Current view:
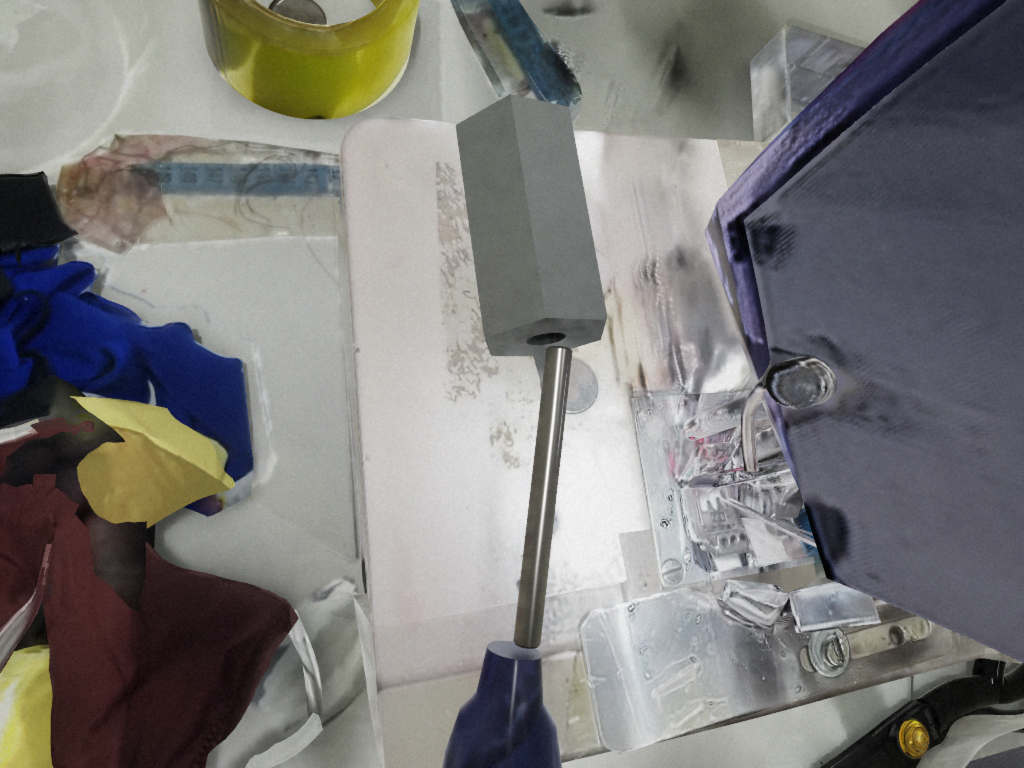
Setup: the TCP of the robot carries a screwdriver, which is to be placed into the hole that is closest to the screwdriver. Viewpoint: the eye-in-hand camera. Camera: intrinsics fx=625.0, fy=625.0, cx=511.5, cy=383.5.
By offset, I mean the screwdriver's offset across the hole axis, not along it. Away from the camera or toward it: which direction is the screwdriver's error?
Toward the camera.

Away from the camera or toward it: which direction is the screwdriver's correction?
Away from the camera.

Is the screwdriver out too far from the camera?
No

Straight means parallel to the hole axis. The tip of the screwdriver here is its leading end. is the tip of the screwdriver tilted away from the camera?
no

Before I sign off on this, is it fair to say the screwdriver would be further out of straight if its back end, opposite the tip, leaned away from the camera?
Yes

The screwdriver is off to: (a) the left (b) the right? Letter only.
b

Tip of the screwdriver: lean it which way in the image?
Left

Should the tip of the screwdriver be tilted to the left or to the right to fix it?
The tip should be tilted to the left.

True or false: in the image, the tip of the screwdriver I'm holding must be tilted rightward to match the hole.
False
